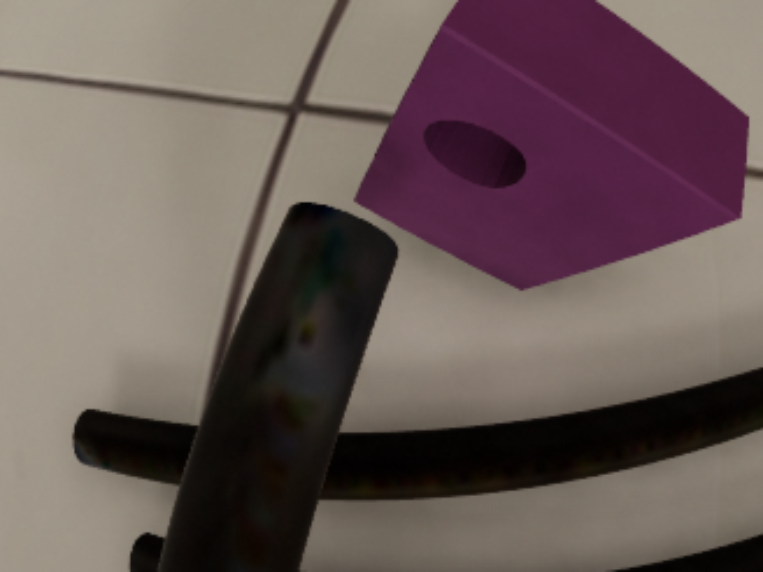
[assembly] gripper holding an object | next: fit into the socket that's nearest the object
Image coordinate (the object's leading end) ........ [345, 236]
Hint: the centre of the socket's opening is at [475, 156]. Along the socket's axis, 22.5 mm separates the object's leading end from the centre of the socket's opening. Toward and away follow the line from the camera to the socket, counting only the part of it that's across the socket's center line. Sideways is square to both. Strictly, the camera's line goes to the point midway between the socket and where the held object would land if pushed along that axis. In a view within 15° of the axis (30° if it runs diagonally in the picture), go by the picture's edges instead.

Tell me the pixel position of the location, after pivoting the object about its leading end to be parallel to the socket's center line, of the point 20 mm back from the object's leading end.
[284, 358]
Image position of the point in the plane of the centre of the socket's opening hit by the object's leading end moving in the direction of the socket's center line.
[410, 119]
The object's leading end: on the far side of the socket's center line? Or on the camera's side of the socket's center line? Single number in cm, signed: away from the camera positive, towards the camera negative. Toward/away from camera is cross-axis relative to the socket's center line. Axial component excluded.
-0.07
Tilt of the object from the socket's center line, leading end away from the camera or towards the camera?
away
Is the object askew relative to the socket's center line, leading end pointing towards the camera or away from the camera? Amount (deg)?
6.2° away
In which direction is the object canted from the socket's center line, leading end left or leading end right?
left
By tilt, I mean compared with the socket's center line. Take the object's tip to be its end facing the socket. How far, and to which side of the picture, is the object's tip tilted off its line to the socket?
5.2° to the left
